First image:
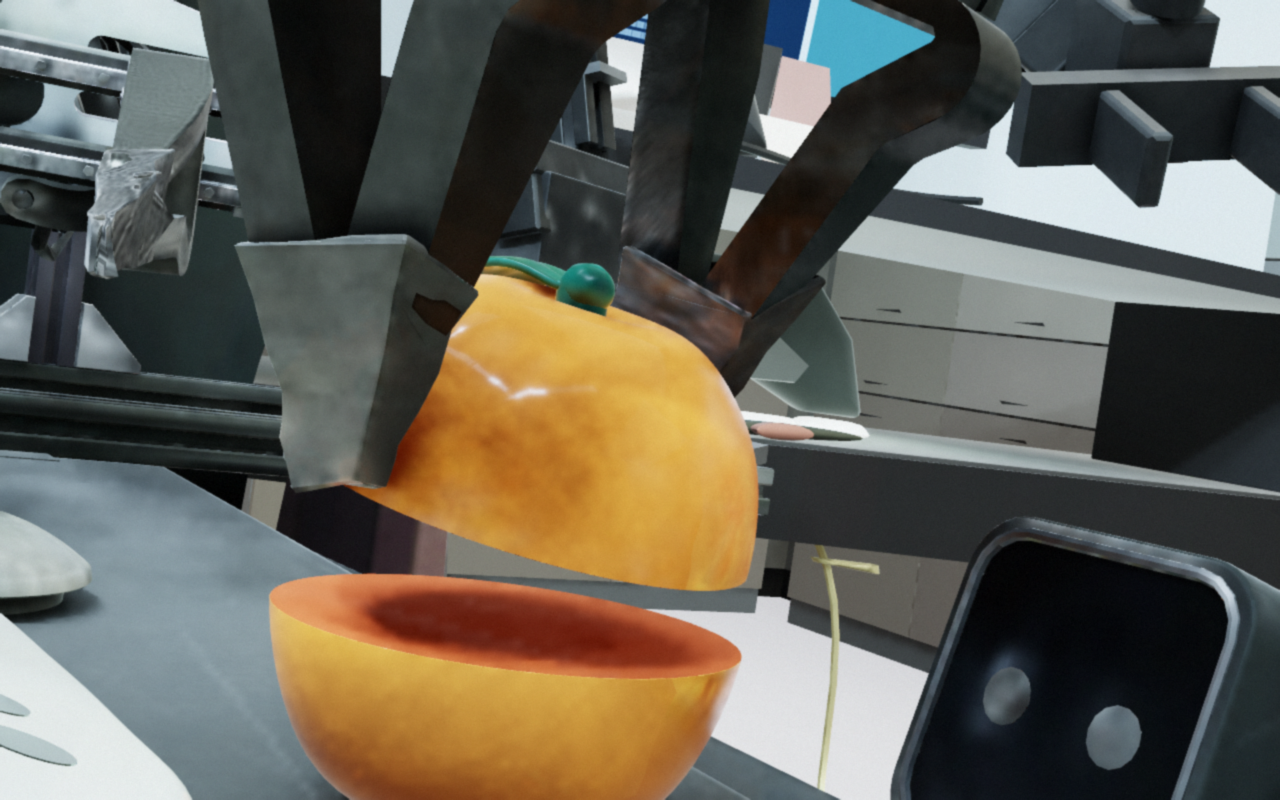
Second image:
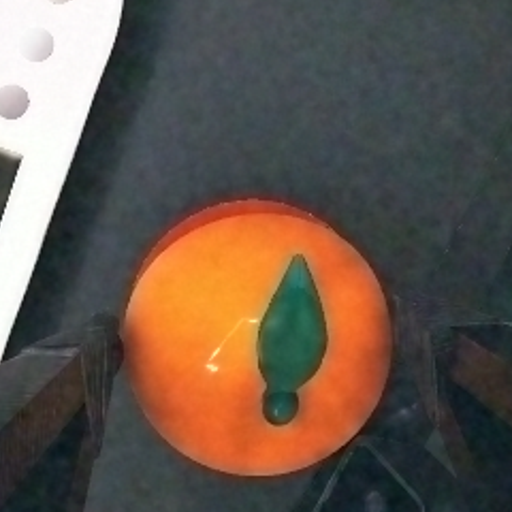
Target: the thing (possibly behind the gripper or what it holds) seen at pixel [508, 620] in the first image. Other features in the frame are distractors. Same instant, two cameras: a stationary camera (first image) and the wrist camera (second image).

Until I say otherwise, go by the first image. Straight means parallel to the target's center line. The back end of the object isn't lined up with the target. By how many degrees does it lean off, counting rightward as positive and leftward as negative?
+9°
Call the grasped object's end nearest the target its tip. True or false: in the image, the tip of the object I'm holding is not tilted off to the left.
False
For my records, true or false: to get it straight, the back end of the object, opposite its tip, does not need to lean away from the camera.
False
